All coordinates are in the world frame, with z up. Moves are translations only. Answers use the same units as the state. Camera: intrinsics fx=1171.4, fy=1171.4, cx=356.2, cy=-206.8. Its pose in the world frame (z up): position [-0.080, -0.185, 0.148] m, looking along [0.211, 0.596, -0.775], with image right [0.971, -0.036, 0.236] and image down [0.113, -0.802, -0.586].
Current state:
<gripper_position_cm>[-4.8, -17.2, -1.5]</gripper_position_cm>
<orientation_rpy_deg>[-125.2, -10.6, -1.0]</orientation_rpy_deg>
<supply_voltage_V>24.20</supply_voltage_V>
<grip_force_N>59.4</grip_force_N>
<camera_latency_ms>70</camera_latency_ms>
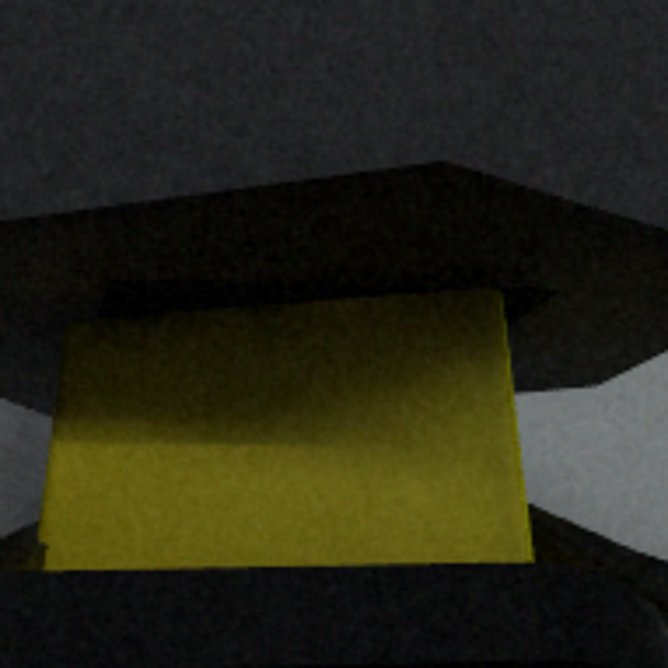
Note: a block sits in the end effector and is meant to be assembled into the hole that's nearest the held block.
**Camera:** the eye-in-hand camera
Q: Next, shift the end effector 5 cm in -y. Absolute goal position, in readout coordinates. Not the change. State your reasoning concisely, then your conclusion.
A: Now at [-4.8, -17.2, -1.5]
Move by [0.0, -5.0, 0.0]
x: -4.8 + 0.0 = -4.8
y: -17.2 - 5.0 = -22.2
z: -1.5 + 0.0 = -1.5
Answer: [-4.8, -22.2, -1.5]

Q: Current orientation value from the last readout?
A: [-125.2, -10.6, -1.0]
